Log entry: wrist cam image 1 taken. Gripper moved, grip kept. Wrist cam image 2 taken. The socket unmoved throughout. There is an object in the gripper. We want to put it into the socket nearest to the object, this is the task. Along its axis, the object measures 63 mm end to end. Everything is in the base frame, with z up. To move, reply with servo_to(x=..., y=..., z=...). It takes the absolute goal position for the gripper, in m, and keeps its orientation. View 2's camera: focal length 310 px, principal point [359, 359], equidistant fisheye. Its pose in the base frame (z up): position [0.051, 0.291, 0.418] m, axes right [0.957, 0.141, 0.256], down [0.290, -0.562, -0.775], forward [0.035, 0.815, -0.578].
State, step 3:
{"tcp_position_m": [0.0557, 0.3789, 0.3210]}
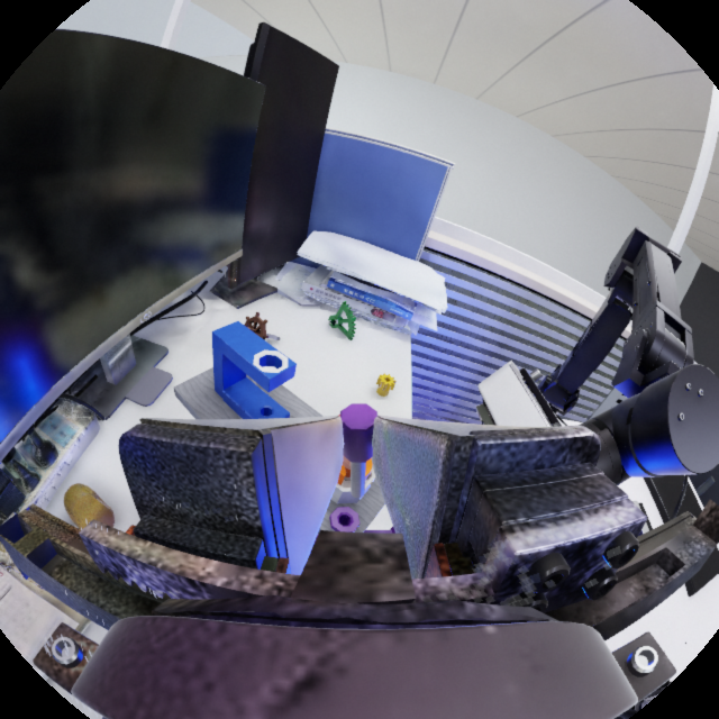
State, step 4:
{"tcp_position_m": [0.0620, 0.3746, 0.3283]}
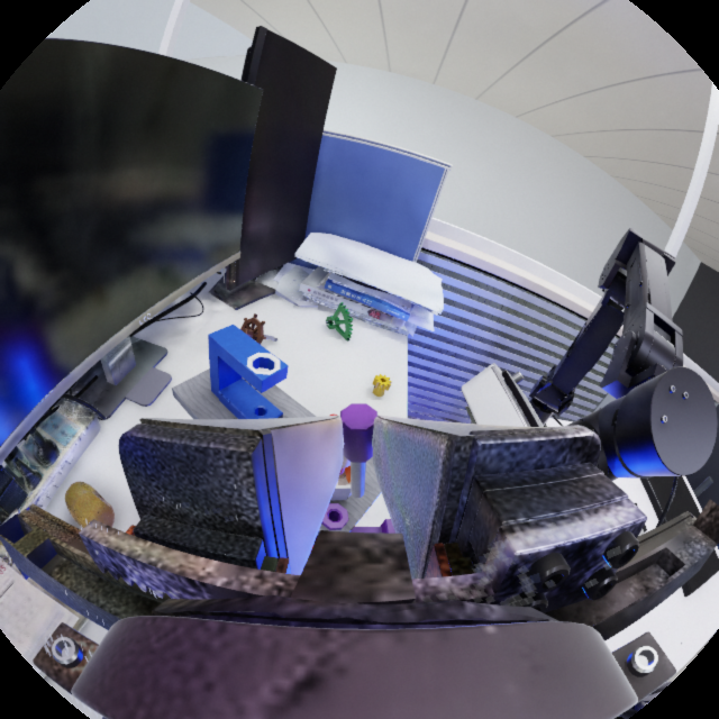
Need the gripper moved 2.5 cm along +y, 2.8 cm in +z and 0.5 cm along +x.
servo_to(x=0.0670, y=0.3996, z=0.3563)
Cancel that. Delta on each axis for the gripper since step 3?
[0.0063, -0.0043, 0.0073]
